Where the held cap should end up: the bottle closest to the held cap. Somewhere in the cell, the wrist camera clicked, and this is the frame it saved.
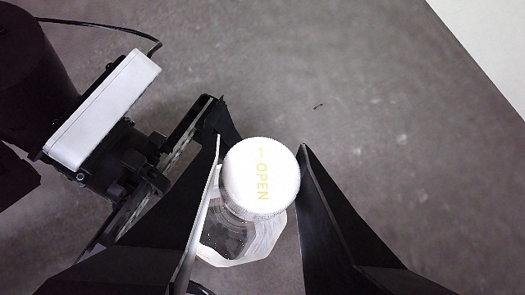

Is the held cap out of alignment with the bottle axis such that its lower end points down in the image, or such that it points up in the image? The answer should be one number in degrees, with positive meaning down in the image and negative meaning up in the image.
3
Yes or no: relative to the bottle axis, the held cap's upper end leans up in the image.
Yes
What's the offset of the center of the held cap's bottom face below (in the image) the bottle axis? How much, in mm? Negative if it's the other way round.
1
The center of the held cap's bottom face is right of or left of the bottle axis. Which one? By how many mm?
Left, 1 mm
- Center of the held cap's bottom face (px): x=255, y=184
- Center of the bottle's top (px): x=246, y=197
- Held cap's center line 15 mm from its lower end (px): x=262, y=172
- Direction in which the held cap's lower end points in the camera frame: [-0.20, 0.39, 0.90]
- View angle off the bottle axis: 14 degrees
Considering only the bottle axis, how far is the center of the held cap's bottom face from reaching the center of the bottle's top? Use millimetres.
Unclear when looking along the axis: probably 27 to 44 mm. A side view would settle it.
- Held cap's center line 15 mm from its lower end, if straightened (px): x=262, y=175
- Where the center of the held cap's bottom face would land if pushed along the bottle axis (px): x=245, y=198
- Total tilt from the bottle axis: 3 degrees
